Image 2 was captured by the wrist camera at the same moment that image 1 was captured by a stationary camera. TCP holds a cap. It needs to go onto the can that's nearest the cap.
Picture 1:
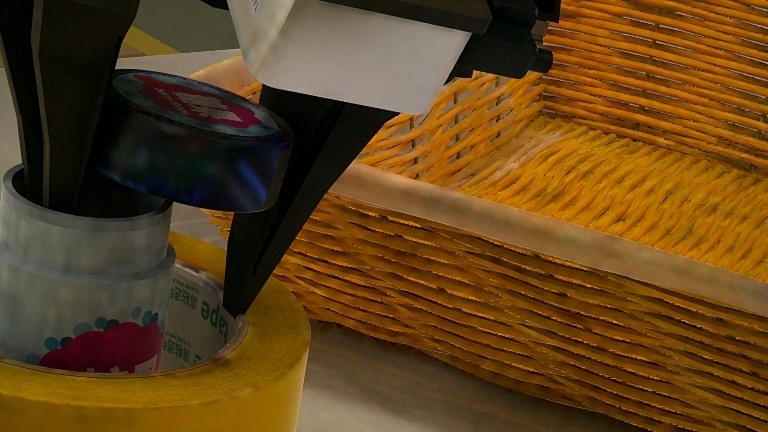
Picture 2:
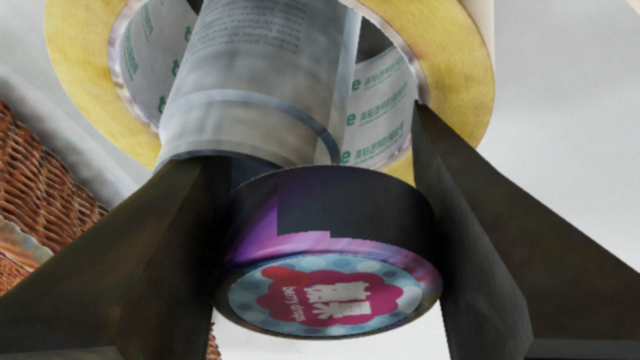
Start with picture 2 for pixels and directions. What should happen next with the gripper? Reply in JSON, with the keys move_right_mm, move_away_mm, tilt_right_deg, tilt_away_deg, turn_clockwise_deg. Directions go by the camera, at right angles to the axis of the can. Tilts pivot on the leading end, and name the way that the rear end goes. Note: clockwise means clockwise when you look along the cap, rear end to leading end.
{"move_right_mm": -20.3, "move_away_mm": 3.5, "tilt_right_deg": -9, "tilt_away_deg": 3, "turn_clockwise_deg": 0}
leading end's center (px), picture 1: (175, 172)
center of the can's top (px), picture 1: (88, 188)
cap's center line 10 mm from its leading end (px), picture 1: (187, 132)
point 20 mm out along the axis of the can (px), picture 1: (98, 108)
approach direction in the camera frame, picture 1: [-0.16, 0.92, 0.36]
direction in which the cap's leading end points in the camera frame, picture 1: [-0.29, 0.92, 0.27]
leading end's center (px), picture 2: (323, 228)
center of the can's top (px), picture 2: (237, 201)
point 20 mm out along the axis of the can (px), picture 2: (217, 281)
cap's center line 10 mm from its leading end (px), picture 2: (324, 269)
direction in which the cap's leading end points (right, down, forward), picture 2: [-0.02, -0.82, 0.57]
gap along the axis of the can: 4.6 mm
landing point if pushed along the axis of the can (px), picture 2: (326, 211)
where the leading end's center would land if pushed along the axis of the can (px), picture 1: (173, 190)

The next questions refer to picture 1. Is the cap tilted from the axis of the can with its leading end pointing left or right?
left
